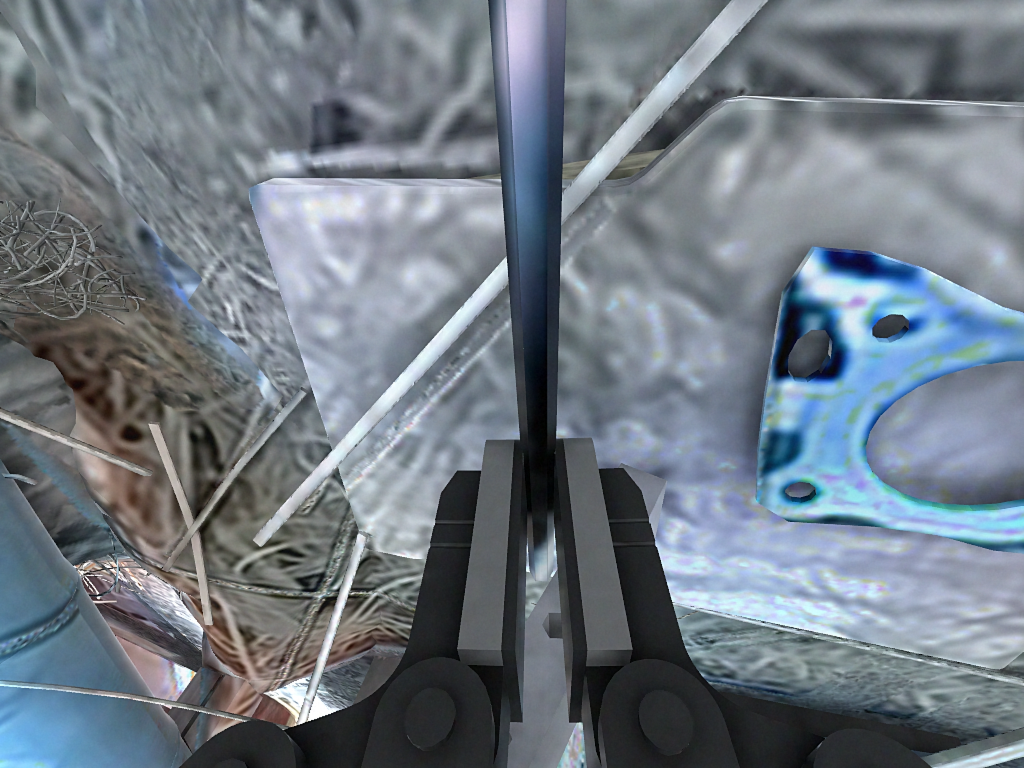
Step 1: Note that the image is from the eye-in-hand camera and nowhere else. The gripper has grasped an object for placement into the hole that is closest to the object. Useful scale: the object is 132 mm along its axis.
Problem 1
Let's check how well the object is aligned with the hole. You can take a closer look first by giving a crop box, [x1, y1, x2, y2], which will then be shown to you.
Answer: [450, 430, 680, 660]
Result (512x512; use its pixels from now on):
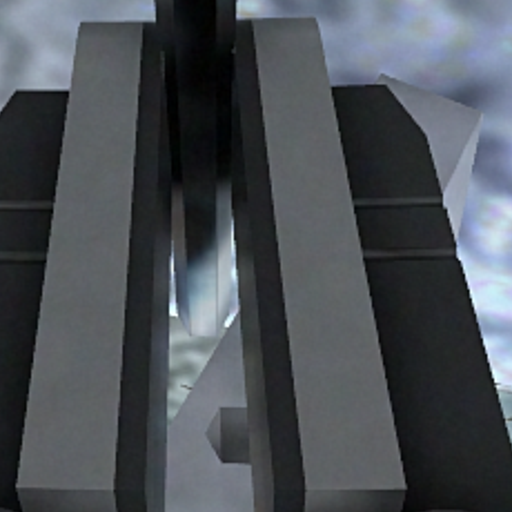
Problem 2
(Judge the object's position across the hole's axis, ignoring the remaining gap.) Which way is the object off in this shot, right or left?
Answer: It's off to the left.
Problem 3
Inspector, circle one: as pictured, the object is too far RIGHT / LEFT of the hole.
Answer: Left
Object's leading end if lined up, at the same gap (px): (236, 376)
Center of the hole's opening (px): (237, 434)
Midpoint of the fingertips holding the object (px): (200, 161)
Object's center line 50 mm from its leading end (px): (197, 63)
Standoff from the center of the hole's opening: 12.9 mm
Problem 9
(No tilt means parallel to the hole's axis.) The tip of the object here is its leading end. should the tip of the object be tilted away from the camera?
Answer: no
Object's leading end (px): (203, 313)
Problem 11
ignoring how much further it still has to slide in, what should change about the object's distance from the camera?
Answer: make it closer
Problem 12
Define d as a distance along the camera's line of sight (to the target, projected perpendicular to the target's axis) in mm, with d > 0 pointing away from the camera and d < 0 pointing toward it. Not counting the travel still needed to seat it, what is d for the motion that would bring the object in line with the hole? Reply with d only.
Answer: -7.3
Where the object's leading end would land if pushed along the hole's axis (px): (205, 373)
